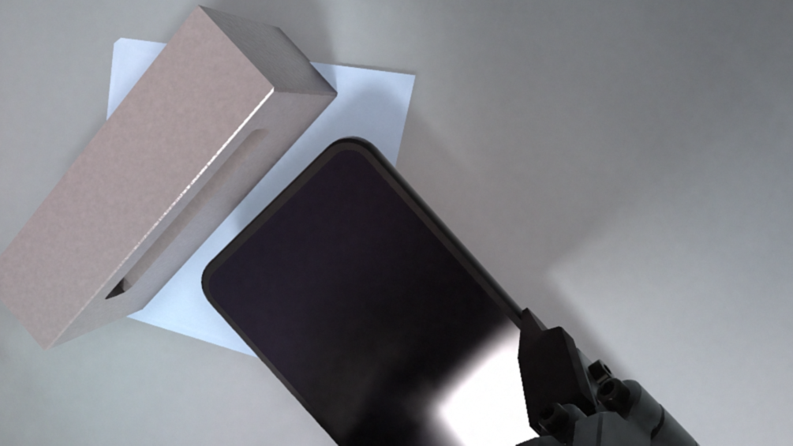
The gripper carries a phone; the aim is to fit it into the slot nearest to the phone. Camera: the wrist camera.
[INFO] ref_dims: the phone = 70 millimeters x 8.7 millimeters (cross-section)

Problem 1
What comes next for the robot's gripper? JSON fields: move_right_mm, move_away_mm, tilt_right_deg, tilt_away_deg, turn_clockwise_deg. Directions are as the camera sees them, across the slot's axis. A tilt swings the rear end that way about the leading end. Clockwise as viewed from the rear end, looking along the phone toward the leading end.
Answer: {"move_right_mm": -20.2, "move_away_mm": 2.5, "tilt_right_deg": 0, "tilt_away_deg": -5, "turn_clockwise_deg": -1}
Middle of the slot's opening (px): (185, 216)
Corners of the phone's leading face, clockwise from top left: (195, 273), (338, 134), (346, 132), (208, 266)
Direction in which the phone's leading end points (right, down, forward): [-0.67, -0.74, -0.01]
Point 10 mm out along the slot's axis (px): (208, 242)
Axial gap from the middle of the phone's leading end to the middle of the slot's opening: 13.8 mm
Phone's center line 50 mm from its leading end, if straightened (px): (385, 332)
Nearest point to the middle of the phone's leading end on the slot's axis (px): (216, 251)
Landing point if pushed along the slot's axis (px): (238, 169)
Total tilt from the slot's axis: 5°
